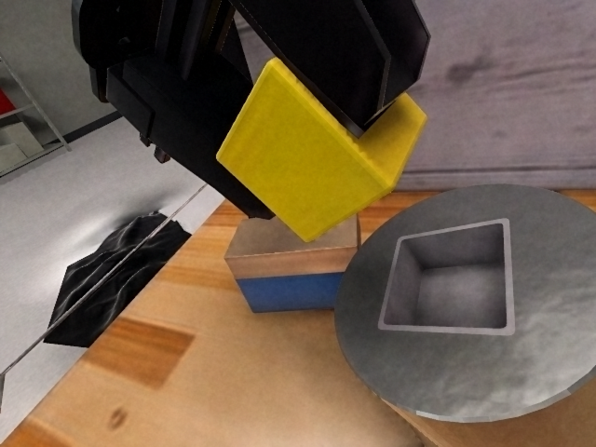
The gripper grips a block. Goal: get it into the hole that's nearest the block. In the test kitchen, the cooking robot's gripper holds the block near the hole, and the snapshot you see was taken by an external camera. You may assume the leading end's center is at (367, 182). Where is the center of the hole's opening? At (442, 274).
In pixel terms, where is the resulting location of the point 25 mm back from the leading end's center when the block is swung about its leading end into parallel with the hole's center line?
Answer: (300, 89)
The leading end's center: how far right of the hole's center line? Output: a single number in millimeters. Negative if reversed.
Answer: -2.2
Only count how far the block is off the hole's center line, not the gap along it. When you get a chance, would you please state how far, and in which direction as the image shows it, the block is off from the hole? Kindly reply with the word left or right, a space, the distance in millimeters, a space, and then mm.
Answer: left 2.2 mm
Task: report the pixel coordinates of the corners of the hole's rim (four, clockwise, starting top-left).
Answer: (401, 239), (503, 222), (507, 328), (382, 324)
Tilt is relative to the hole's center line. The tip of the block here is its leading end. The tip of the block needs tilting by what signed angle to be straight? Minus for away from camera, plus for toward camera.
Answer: -15°
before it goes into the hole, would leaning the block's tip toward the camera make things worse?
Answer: yes
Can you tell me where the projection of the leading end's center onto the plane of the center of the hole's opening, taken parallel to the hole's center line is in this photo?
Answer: (435, 278)
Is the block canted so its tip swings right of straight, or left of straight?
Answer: Right
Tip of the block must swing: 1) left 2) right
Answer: 1
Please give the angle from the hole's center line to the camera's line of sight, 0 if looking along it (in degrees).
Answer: 42 degrees
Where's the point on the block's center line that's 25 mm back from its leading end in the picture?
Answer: (287, 102)
